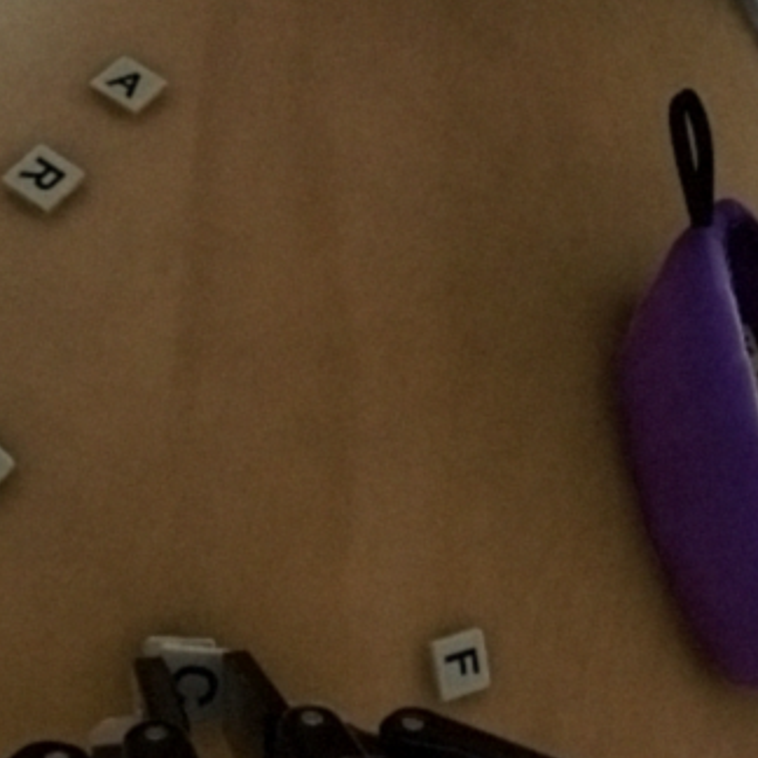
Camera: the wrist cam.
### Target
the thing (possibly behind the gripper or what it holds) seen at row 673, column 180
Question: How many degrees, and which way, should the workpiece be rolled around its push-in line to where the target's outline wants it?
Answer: 4.7° counterclockwise.

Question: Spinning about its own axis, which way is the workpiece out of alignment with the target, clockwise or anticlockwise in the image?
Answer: It's out clockwise.

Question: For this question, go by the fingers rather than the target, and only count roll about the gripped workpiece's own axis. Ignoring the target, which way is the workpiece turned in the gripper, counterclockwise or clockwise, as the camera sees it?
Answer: It's turned clockwise in the gripper.
